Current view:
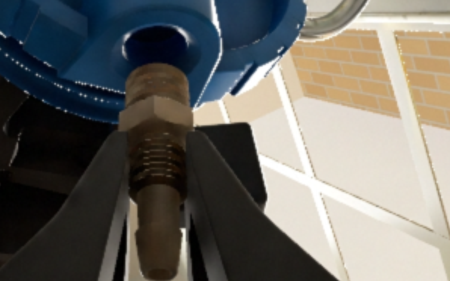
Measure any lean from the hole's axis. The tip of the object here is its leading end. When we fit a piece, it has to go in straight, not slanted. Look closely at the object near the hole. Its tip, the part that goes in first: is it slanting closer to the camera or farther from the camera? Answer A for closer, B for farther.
B
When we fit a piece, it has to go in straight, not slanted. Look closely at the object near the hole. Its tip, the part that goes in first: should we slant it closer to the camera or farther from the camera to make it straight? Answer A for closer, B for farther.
A
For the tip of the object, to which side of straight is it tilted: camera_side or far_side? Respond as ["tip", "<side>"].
["tip", "far_side"]
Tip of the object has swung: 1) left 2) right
2
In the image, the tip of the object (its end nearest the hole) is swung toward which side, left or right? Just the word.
right
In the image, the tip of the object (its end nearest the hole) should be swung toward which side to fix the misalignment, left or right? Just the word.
left
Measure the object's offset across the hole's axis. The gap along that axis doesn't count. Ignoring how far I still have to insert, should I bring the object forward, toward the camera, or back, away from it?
I should bring it forward.
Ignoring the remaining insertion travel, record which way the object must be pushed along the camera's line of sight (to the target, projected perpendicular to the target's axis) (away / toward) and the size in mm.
Toward, 5 mm
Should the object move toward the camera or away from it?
toward
